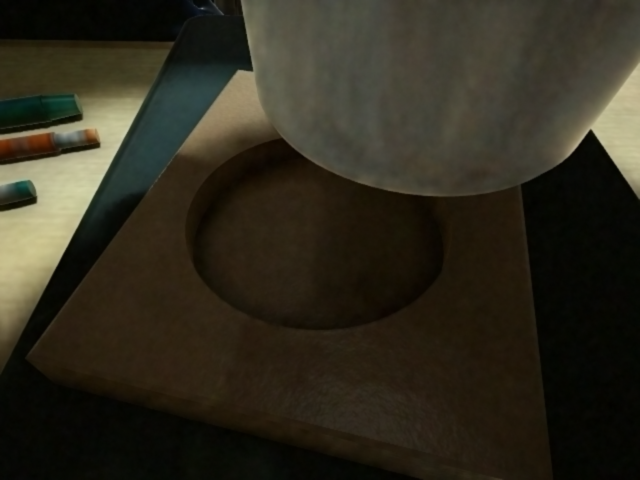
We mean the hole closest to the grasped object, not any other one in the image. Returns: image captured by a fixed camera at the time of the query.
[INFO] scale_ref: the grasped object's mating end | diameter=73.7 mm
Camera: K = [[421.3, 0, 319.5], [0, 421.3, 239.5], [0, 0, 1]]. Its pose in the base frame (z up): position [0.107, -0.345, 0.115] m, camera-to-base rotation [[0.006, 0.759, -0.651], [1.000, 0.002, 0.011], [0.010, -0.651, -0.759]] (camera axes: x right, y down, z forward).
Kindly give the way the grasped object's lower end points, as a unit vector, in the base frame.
[-0.01, -0.02, -1.00]

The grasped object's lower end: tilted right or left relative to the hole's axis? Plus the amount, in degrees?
1° left

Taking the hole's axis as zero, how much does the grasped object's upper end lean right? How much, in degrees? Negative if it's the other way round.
1

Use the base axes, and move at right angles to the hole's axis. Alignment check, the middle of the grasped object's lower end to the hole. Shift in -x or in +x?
+x

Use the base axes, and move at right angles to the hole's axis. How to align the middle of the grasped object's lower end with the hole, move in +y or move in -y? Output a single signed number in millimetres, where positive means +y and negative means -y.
-21.9

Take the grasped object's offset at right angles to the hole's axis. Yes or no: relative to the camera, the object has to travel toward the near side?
Yes

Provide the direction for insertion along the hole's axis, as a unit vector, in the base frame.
[0.00, 0.00, -1.00]

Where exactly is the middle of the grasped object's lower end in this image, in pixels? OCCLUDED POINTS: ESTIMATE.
[412, 96]

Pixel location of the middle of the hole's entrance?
[318, 212]

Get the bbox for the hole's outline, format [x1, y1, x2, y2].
[185, 134, 451, 330]

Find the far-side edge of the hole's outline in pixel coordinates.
[333, 134]

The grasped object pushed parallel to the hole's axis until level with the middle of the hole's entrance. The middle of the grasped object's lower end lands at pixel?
[392, 201]

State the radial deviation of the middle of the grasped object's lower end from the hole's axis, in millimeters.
22.4
